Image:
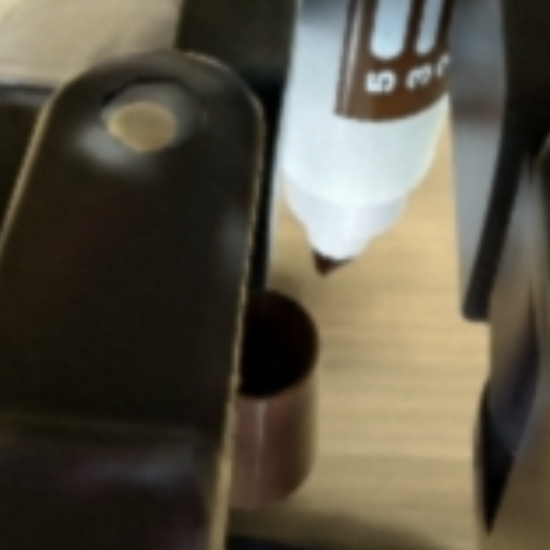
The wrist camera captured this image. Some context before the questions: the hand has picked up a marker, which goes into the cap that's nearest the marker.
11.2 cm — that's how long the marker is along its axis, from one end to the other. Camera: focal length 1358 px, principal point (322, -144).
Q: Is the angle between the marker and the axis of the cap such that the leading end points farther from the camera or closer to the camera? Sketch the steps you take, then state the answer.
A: Leading end at (335, 267)
30 mm back along its center line: (366, 72)
If it were straight, that would be at (365, 80)
The difference has a component of 7.9 px farther from the camera
At about 8.01 px/mm, that's 7.9 / 8.01 = 1.0 mm
Its tail end leans asin(1.0 / 30) = 2° that way, so its leading end points closer to the camera
So: Closer
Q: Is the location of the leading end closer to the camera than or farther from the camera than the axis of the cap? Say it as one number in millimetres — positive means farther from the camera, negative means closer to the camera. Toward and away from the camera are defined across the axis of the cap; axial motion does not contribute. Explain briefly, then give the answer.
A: Leading end at (335, 267), cap at (257, 341)
Gap along the axis ≈ 24.2 mm
Pushed straight in, it lands at (316, 387)
Its miss has a component of 36.9 px closer to the camera
Scale that way ≈ 7.67 px/mm
Offset = 36.9 / 7.67 = 4.8 mm
So: -4.8
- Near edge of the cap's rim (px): (249, 395)
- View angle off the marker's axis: 36°
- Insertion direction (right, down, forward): [-0.09, 0.77, 0.63]
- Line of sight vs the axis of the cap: 31°
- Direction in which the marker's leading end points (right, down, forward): [-0.09, 0.79, 0.60]
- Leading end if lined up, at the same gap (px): (270, 220)
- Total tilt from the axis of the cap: 2°
